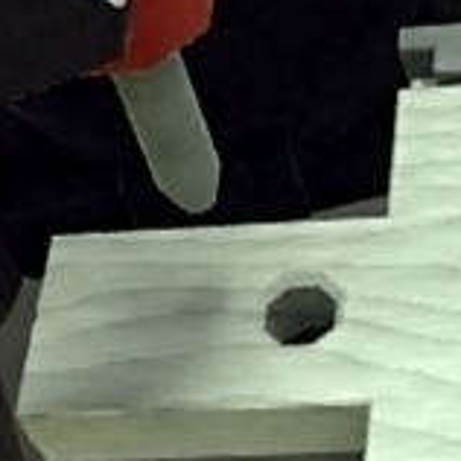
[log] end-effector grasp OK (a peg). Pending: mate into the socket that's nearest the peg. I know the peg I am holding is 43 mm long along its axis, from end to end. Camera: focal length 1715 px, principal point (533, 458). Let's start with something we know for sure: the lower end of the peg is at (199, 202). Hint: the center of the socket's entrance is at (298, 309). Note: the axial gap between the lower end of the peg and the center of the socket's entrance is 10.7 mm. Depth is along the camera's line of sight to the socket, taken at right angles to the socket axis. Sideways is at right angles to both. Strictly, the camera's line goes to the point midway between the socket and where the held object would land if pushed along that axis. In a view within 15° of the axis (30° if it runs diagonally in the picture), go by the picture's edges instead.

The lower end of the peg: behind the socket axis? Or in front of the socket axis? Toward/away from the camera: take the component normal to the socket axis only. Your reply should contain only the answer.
behind
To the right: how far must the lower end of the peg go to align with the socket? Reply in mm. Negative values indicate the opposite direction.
4.6
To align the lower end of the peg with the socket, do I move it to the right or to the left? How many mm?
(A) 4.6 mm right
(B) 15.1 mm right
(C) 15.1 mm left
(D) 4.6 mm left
A
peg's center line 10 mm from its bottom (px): (169, 125)
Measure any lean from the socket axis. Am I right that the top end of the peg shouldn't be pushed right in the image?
Yes
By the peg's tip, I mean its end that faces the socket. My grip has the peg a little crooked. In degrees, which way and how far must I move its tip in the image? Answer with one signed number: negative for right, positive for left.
-2.4°
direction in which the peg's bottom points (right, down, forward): [0.11, 0.56, 0.82]
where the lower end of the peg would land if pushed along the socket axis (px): (230, 270)
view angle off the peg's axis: 46.0 degrees
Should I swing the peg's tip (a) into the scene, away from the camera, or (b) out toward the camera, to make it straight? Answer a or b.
a
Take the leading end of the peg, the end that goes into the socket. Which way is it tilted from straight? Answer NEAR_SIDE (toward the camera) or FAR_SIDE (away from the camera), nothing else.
NEAR_SIDE
